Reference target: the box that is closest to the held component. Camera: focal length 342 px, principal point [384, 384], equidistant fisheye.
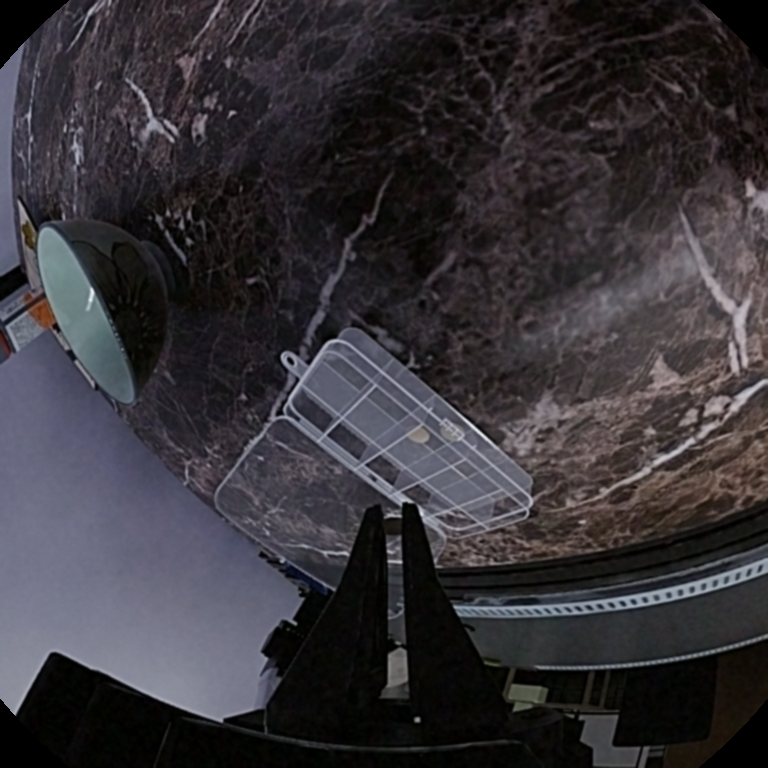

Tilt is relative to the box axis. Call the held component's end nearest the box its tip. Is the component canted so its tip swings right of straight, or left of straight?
Left
